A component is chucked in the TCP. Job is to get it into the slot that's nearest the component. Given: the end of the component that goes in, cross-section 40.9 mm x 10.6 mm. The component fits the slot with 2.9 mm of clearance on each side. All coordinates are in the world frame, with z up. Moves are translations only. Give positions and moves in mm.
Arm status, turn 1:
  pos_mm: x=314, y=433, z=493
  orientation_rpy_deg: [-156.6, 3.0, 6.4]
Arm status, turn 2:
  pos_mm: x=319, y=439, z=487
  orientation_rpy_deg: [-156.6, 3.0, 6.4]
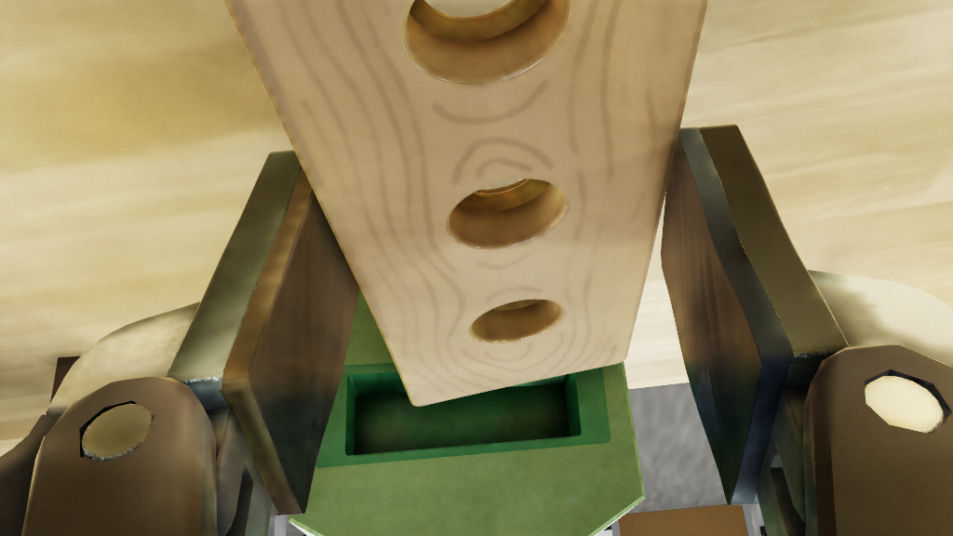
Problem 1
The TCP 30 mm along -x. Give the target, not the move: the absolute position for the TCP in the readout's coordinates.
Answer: x=289, y=439, z=487
